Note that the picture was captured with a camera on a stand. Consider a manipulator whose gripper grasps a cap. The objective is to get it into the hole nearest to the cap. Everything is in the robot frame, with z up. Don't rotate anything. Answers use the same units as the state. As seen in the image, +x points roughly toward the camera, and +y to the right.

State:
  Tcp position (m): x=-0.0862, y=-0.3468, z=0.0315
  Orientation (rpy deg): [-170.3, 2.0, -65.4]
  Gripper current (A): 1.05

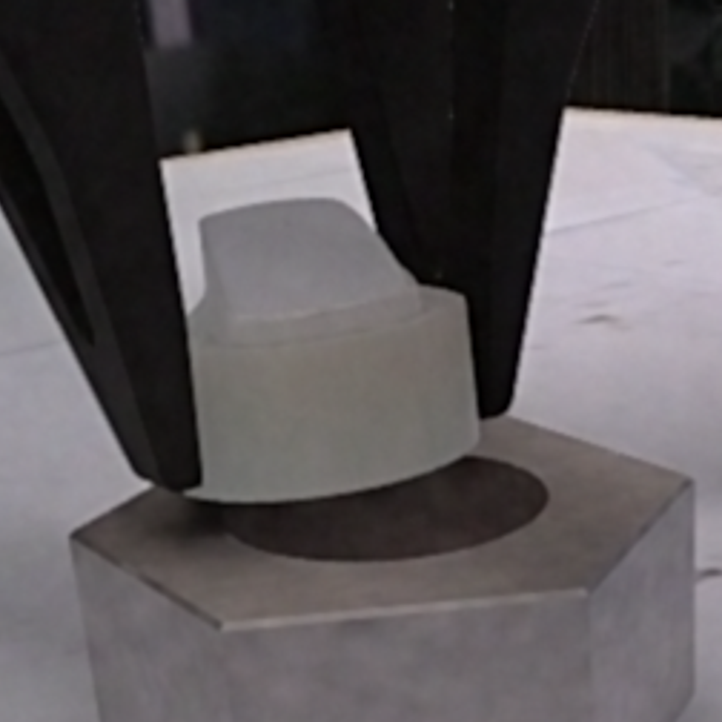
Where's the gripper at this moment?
x=-0.0862, y=-0.3468, z=0.0315
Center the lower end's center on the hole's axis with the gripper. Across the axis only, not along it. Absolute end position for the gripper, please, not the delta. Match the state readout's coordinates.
x=-0.0845, y=-0.3411, z=0.0315
